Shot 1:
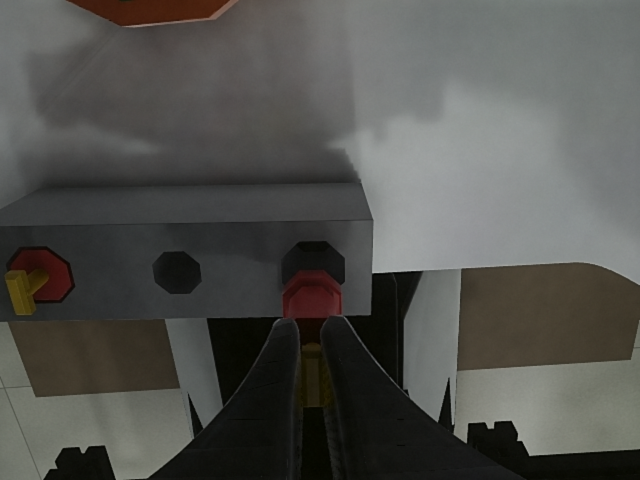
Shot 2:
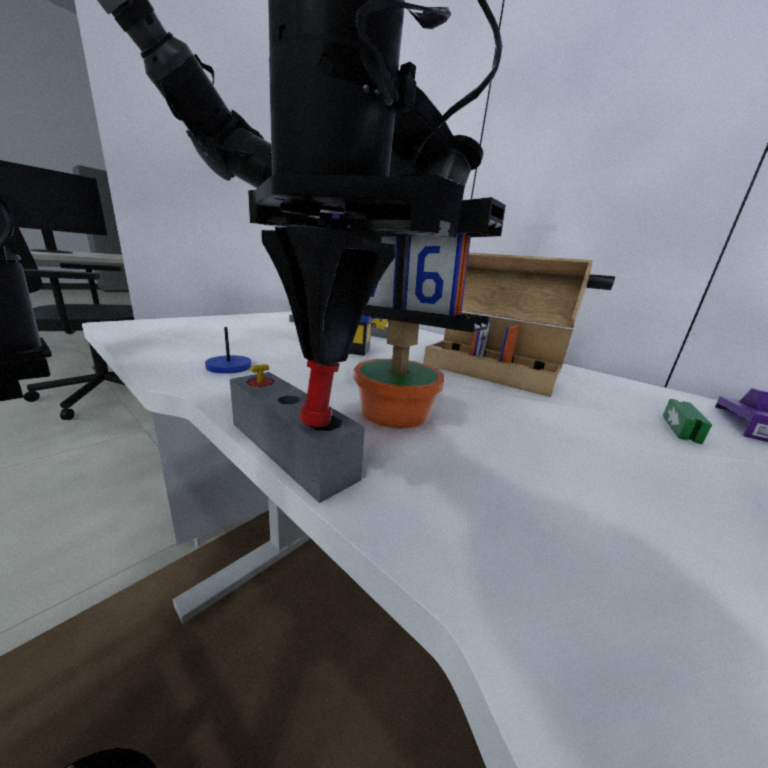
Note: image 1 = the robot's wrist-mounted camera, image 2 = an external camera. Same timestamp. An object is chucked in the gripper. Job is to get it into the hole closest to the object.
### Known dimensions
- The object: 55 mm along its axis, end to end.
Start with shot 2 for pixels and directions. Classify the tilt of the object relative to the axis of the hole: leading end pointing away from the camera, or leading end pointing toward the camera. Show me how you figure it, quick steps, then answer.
If it were straight, the object would be seen about 62° from end-on
It's seen about 67° from end-on
Its tail end leans 67 - 62 = 5° away from the camera, so its leading end points toward the camera
So: toward
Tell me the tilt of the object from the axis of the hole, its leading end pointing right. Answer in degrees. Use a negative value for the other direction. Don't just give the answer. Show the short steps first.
Leading end at (315, 421)
30 mm back along its center line: (321, 377)
If it were straight, that would be at (315, 377)
The difference has a component of 6.1 px right
At about 1.64 px/mm, that's 6.1 / 1.64 = 3.7 mm
Its tail end leans asin(3.7 / 30) = 7° that way, so its leading end points left
So: -7
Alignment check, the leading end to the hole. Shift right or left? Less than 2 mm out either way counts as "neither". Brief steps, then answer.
Leading end at (315, 421), hole at (325, 422)
Gap along the axis ≈ 3.4 mm
Pushed straight in, it lands at (315, 425)
Its miss has a component of 10.2 px left
Scale that way ≈ 1.54 px/mm
Offset = 10.2 / 1.54 = 6.6 mm
So: right
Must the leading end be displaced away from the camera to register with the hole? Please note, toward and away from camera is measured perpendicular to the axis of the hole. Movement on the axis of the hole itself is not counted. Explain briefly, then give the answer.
Shot 2: leading end at (315, 421), hole at (325, 422)
Shot 1: leading end at (312, 295), hole at (313, 270)
Let g be the gap along the axis, d the offset away from shot 2's camera, and s the offset to the right in shot 2
s ≈ -6.6 mm
In shot 2 it looks 1.0 mm out along the axis: 0.88 g + 0.47 d + 0.01 s = 1.0
In shot 1 it looks -0.2 mm across the axis (right is positive): -0.83 d + 0.56 s = -0.2
Solving: g = 3.5 mm, d = -4.2 mm
So: yes
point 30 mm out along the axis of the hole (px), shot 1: (312, 317)
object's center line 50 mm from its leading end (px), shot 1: (312, 371)
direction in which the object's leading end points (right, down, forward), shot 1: [-0.02, -0.25, 0.97]
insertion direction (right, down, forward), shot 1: [-0.01, -0.38, 0.92]
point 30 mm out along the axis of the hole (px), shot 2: (326, 380)
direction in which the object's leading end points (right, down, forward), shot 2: [-0.19, 0.95, 0.26]
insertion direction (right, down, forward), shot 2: [-0.09, 0.93, 0.35]
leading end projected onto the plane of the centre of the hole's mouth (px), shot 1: (312, 290)
